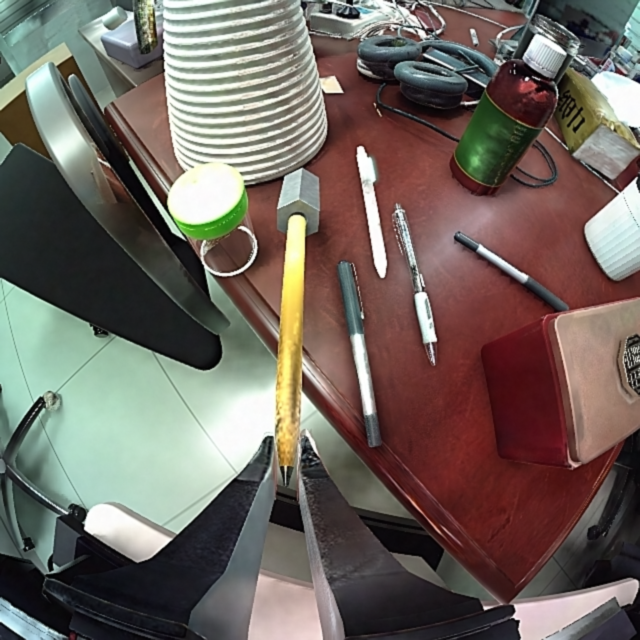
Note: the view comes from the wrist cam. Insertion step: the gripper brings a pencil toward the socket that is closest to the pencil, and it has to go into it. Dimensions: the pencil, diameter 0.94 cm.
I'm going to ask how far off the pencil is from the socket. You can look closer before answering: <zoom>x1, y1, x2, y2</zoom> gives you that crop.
<zoom>250, 180, 350, 280</zoom>
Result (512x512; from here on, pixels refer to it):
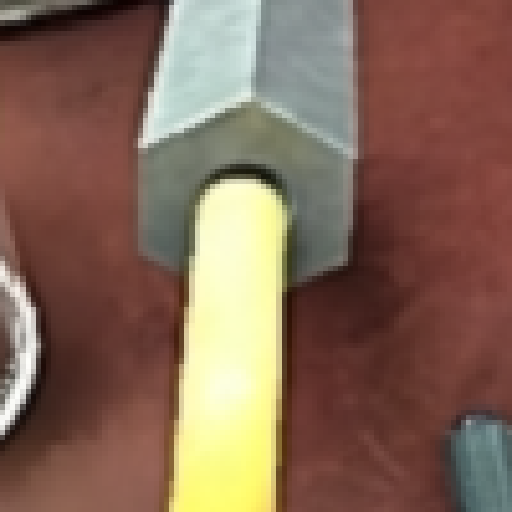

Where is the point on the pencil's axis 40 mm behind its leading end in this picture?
(225, 475)

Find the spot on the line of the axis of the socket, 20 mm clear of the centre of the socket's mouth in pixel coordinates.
(236, 300)

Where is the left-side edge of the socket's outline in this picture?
(196, 202)

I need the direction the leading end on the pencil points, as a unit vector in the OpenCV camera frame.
[-0.01, -0.81, 0.58]

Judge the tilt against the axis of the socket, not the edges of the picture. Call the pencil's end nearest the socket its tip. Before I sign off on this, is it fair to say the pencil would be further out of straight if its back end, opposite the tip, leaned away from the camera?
Yes

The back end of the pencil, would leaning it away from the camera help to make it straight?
No

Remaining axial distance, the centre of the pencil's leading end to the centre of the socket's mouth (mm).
2.7 mm

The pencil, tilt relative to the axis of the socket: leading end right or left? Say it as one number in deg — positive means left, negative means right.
+1

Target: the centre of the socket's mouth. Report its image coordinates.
(245, 206)

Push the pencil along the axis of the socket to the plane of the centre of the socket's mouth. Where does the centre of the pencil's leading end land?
(242, 202)

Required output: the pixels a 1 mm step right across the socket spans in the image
9.1

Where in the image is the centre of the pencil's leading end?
(241, 214)

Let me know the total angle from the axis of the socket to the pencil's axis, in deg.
8°
